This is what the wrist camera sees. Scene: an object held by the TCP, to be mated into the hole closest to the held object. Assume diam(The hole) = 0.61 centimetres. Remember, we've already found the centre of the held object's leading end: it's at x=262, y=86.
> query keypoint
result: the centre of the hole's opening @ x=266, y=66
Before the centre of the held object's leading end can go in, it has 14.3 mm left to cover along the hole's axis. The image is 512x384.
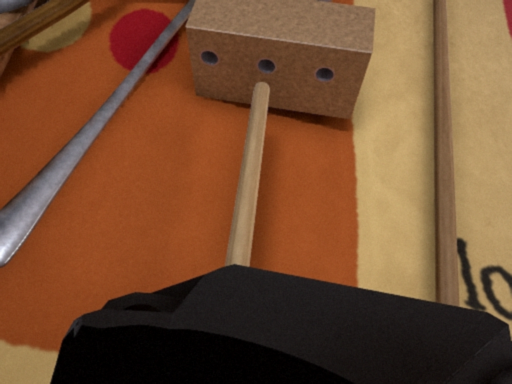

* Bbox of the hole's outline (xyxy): [257, 59, 275, 72]
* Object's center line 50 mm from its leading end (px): x=243, y=220
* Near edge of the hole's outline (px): x=268, y=59
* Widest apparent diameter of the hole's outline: 17 px
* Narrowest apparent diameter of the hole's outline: 13 px
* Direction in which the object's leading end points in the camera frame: [0.11, -0.85, 0.52]
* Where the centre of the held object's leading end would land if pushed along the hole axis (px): x=269, y=56
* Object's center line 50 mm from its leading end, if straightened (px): x=230, y=221
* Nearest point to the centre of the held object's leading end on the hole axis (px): x=259, y=95

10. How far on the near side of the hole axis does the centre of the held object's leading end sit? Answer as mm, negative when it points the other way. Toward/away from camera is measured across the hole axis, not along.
4.7

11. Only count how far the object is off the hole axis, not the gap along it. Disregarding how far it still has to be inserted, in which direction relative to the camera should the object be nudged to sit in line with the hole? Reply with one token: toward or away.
away

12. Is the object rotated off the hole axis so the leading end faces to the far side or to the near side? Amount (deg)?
Far side, 2.0°

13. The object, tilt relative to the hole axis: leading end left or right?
Left

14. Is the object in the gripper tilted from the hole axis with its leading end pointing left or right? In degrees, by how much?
Left, 4.0°
